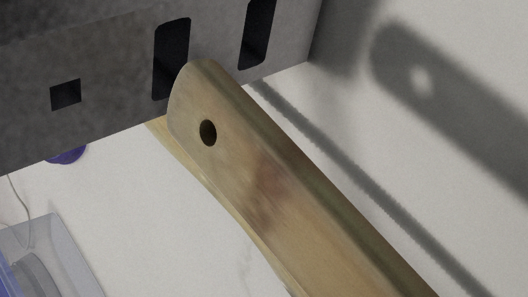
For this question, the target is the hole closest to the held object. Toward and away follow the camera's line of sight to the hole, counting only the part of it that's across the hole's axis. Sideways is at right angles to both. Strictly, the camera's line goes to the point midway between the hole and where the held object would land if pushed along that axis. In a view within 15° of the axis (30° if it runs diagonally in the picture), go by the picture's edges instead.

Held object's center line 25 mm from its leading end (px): (233, 144)
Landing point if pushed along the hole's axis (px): (159, 64)
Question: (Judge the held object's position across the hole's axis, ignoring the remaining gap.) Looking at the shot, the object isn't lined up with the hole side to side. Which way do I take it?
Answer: Right
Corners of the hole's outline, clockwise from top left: (155, 25), (191, 15), (184, 91), (151, 103)
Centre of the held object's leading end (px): (181, 87)
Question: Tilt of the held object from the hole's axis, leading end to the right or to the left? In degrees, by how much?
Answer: Right, 1°
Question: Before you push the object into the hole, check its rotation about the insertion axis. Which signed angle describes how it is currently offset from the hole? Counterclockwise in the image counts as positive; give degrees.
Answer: -13°
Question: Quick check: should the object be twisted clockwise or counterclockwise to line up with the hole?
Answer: counterclockwise
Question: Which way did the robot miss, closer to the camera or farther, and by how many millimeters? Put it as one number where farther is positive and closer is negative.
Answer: -2 mm
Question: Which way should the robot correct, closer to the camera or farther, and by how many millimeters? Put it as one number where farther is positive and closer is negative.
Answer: +2 mm
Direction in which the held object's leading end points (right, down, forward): [-0.61, -0.61, 0.51]
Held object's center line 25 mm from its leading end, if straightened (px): (233, 143)
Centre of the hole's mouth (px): (170, 60)
